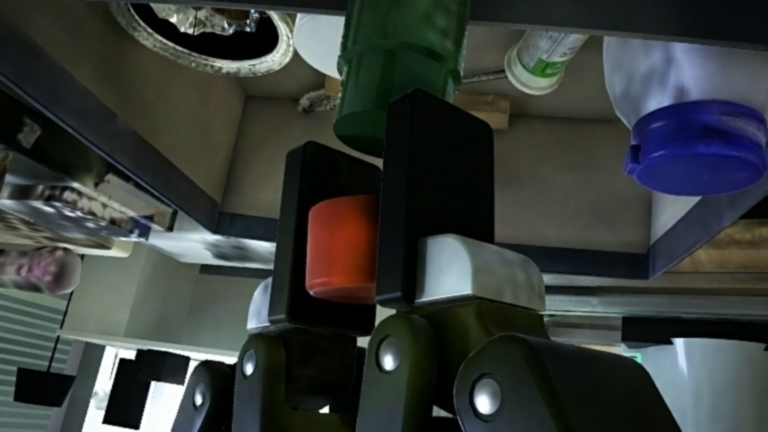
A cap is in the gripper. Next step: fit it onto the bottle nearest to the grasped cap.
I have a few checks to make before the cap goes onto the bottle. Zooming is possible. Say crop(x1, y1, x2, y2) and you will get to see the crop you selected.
crop(240, 40, 520, 320)
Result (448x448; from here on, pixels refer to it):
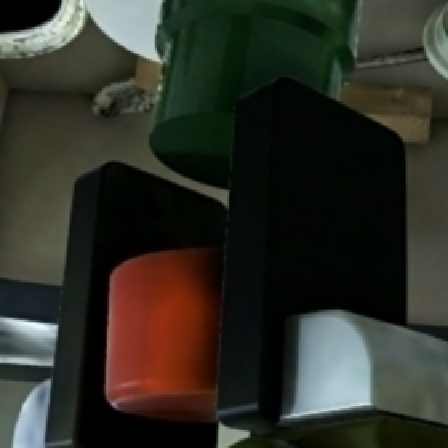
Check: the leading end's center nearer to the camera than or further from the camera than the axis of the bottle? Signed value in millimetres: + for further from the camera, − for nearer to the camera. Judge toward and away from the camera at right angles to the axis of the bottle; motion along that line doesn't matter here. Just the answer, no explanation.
-0.4
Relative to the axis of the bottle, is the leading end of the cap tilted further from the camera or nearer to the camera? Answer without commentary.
Nearer
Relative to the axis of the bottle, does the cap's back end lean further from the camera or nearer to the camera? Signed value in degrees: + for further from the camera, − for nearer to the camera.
1.7
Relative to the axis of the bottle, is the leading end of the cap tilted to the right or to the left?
Left
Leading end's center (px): (220, 280)
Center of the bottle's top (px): (239, 156)
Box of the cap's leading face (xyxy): [110, 246, 330, 307]
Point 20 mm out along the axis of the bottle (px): (215, 310)
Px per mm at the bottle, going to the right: 8.1
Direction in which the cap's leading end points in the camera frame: [0.02, -0.96, 0.27]
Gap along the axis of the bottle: 16.3 mm
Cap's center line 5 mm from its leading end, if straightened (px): (214, 320)
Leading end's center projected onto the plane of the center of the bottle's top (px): (240, 155)
